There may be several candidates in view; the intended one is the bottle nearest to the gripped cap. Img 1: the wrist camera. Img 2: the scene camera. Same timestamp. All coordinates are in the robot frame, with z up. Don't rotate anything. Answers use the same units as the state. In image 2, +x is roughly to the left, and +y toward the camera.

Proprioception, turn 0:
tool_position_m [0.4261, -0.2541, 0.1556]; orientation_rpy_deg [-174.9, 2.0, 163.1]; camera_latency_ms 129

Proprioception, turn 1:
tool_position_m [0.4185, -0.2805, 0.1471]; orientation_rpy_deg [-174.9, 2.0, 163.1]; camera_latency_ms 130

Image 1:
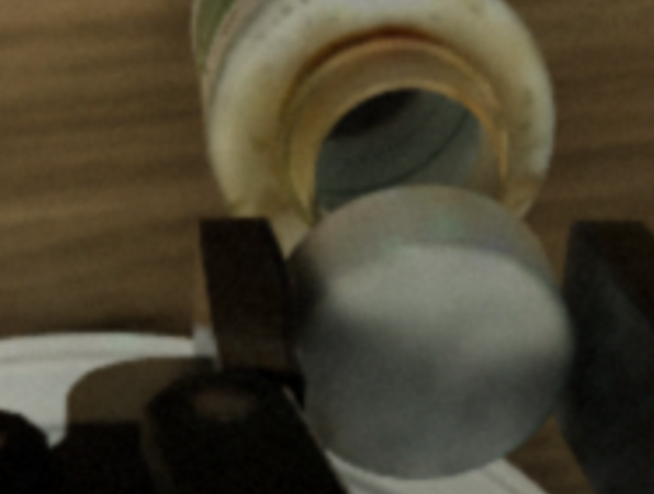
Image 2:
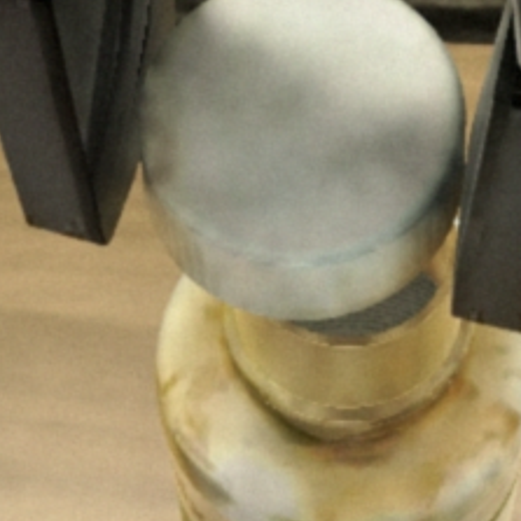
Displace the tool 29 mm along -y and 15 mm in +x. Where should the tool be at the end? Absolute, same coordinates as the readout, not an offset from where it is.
[0.4335, -0.3095, 0.1471]

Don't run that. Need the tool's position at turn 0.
[0.4261, -0.2541, 0.1556]
